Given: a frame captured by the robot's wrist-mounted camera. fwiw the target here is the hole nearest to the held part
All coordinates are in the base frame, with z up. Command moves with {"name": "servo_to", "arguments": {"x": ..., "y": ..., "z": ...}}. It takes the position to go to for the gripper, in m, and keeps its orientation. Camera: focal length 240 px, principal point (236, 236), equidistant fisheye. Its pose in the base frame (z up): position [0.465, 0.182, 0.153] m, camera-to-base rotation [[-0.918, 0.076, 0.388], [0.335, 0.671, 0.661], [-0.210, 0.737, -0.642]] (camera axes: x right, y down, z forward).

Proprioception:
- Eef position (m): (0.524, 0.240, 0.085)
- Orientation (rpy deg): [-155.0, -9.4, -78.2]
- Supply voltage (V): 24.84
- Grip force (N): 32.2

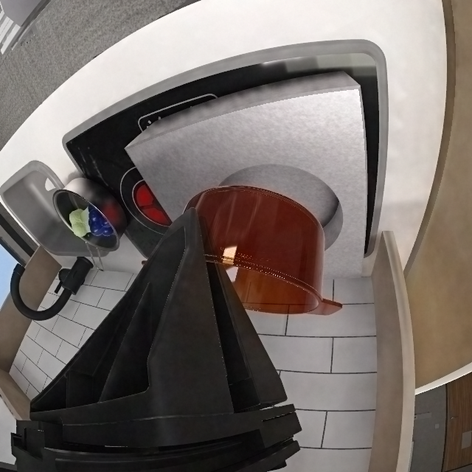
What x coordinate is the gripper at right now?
0.524 m
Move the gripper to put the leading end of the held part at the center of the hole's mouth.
{"name": "servo_to", "arguments": {"x": 0.515, "y": 0.251, "z": 0.070}}
